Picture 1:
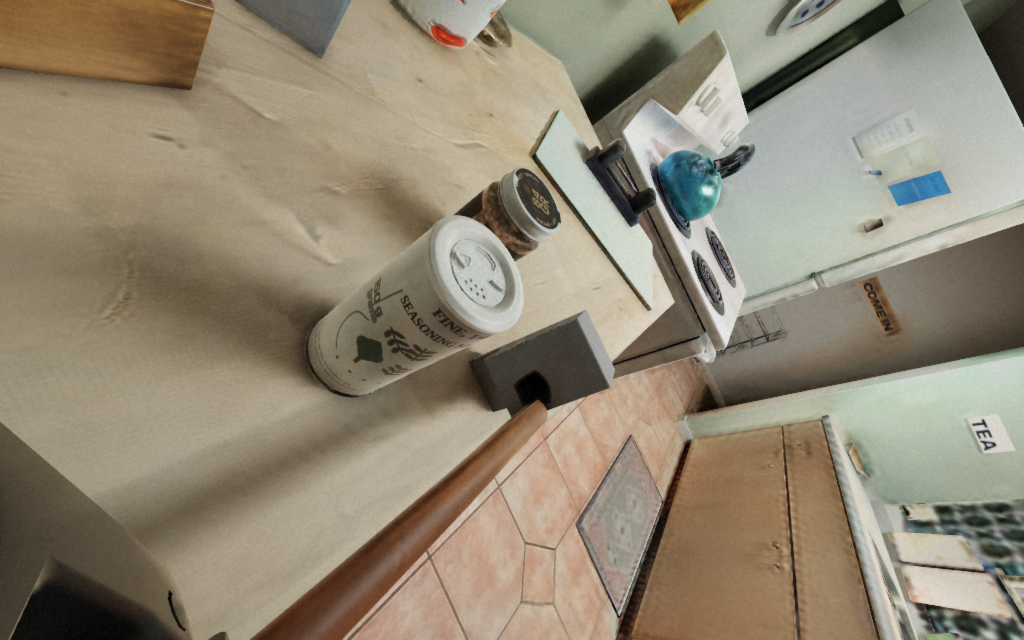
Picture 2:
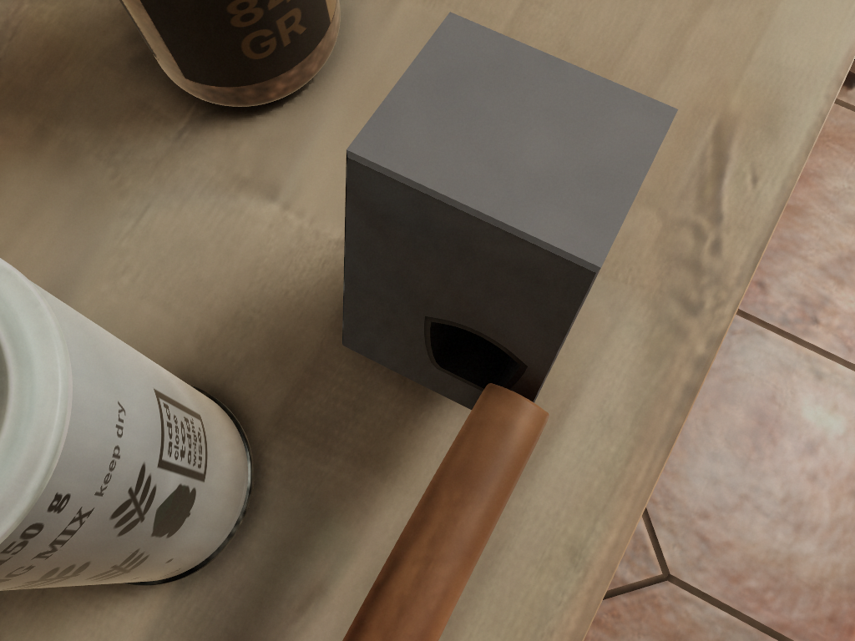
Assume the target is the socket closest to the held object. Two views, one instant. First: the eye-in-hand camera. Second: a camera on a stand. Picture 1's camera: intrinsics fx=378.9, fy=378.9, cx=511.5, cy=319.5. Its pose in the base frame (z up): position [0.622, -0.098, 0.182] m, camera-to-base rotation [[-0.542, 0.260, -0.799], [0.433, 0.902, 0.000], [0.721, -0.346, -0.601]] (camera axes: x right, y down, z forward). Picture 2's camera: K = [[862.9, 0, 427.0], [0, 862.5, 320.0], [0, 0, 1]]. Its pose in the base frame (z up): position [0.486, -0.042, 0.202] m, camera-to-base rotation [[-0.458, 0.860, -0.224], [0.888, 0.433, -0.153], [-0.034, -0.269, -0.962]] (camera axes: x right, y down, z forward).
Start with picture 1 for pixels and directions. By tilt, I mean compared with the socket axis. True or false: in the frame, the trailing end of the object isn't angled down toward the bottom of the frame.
False
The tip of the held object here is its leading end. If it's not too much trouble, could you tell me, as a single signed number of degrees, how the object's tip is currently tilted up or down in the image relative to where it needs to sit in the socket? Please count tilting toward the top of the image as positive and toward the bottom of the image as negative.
+4°
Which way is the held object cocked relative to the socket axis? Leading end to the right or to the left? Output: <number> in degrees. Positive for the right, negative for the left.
11
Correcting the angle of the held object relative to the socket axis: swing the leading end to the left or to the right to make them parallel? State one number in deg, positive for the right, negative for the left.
-11
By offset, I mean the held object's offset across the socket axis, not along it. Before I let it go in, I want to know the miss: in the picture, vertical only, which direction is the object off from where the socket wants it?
Down
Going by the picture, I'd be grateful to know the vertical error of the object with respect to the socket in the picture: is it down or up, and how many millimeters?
Down, 11 mm
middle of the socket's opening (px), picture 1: (533, 390)
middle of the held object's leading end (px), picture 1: (536, 410)
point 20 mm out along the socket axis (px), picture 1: (522, 402)
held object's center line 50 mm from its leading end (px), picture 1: (488, 455)
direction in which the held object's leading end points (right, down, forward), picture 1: [0.49, -0.21, 0.84]
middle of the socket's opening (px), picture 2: (470, 358)
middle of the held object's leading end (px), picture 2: (517, 403)
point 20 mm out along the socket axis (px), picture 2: (421, 447)
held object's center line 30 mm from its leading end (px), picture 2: (438, 550)
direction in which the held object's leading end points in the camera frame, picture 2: [0.48, -0.82, 0.30]
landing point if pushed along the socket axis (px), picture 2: (523, 390)
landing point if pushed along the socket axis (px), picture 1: (538, 409)
